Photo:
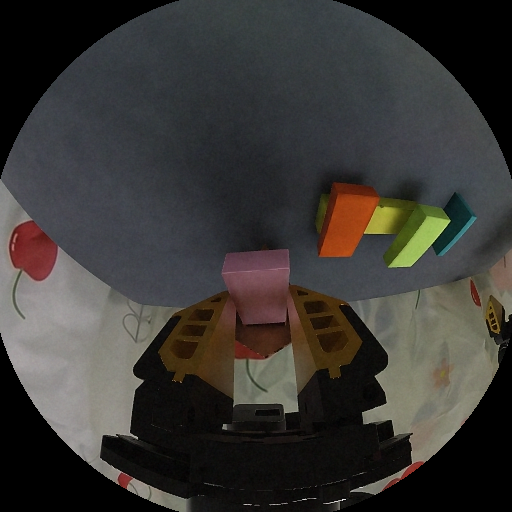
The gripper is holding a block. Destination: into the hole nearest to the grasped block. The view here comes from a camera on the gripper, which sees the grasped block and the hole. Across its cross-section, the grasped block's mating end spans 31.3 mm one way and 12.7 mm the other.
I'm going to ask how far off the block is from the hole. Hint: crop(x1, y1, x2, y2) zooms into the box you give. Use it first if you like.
crop(230, 230, 350, 350)
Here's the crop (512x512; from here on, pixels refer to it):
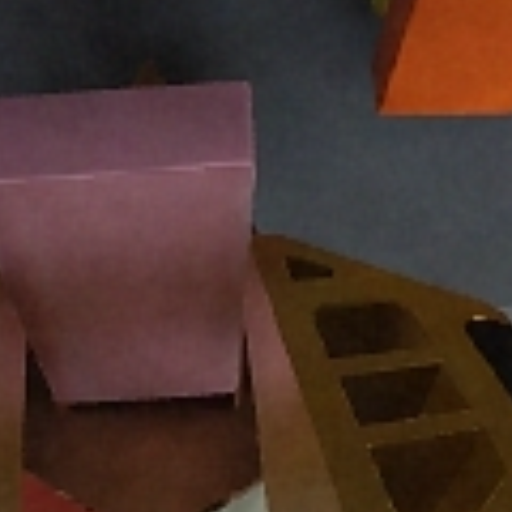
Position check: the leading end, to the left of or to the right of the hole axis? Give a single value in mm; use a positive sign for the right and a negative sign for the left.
-0.3
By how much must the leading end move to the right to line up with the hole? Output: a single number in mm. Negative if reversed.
0.3
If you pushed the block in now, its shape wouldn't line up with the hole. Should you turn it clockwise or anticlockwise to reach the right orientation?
Turn it clockwise.
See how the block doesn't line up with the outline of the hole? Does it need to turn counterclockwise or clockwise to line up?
clockwise
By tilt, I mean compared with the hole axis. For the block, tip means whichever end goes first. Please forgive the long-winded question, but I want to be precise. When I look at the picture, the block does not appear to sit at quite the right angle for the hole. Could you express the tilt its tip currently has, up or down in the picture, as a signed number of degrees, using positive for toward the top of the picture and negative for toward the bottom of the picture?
-10°
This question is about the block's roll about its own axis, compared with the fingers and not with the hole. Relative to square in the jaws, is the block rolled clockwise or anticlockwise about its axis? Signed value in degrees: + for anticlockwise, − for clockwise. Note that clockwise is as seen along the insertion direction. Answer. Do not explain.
0
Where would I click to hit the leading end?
(147, 369)
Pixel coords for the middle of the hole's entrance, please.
(149, 372)
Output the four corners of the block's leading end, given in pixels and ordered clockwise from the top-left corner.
(59, 341), (234, 331), (240, 396), (56, 405)
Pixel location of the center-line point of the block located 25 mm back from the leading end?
(137, 299)
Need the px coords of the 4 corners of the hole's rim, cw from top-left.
(57, 334), (241, 332), (244, 410), (53, 411)
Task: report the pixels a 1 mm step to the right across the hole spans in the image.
5.8
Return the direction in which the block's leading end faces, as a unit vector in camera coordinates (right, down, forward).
[0.10, 0.68, 0.73]
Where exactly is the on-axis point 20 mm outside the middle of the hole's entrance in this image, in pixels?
(144, 341)
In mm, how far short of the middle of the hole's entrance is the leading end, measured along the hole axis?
Can't tell exactly from nearly end-on: roughly 0 to 11 mm. A side view would help.
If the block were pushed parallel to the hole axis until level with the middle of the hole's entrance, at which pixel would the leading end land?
(147, 371)
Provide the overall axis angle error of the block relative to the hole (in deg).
10
